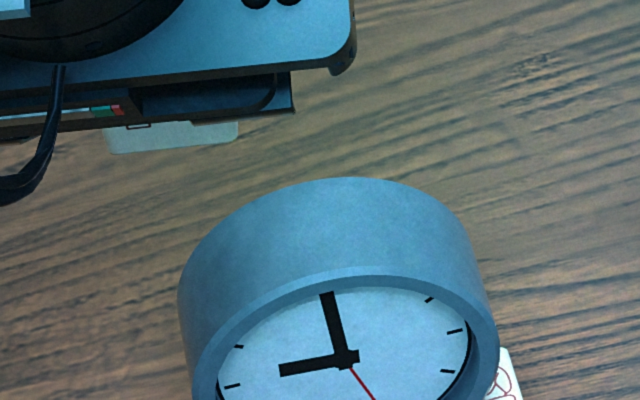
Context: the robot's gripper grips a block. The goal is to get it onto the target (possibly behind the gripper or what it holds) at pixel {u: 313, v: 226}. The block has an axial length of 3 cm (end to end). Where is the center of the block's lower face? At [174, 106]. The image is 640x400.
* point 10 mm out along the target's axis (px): [307, 197]
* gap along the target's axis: 40.6 mm
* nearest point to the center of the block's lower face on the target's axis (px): [287, 102]
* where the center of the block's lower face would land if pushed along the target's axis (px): [207, 228]
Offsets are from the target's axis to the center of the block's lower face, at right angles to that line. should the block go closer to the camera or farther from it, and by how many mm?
closer to the camera, 7.7 mm
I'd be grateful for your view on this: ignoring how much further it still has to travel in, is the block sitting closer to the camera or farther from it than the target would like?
farther
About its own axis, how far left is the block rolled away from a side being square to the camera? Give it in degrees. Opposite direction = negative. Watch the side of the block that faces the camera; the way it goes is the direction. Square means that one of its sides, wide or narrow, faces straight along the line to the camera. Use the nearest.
10.8
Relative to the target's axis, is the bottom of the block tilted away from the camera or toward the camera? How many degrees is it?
toward, 1.2°
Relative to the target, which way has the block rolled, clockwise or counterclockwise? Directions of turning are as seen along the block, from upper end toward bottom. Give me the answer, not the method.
clockwise
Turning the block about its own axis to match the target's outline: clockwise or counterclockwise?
counterclockwise
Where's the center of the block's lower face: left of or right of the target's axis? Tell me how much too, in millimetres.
left, 24.7 mm
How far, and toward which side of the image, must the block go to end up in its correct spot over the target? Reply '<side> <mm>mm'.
right 24.7mm
